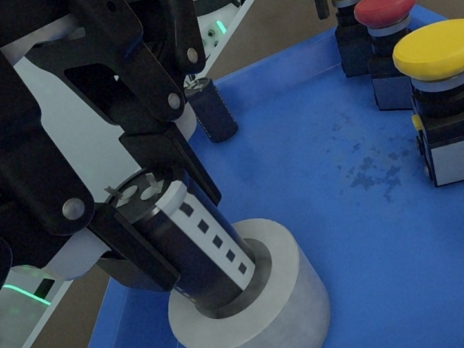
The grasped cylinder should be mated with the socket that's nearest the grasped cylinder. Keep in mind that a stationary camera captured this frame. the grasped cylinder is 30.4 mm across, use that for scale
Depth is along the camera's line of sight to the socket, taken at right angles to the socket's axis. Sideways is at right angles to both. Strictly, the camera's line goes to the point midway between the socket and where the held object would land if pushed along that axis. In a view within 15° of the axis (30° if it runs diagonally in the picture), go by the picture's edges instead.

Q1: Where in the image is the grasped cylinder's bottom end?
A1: [223, 274]
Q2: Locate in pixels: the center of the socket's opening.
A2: [231, 275]
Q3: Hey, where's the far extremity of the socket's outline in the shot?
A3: [211, 254]
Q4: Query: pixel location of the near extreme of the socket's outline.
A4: [255, 299]
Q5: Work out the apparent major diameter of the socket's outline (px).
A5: 94
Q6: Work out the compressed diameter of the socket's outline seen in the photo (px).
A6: 63
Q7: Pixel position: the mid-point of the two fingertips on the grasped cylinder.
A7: [178, 239]
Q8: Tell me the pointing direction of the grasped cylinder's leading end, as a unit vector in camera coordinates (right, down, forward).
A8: [0.35, 0.70, 0.62]
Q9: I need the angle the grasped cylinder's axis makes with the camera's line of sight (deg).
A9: 46
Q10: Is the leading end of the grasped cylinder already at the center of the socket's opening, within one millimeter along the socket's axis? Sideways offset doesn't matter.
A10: Yes
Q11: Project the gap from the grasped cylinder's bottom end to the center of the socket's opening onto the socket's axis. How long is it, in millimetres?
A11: 0.6 mm
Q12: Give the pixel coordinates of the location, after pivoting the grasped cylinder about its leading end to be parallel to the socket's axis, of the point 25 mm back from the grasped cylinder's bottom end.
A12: [189, 240]
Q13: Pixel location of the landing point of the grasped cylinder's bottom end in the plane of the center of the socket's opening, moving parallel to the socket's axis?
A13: [224, 275]
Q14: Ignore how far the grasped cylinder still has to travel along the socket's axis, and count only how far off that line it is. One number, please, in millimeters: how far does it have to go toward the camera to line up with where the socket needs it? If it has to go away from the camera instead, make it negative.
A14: +3.1 mm
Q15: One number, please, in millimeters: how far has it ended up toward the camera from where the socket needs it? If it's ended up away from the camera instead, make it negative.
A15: -3.1 mm
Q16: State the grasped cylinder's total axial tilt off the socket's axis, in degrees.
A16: 1
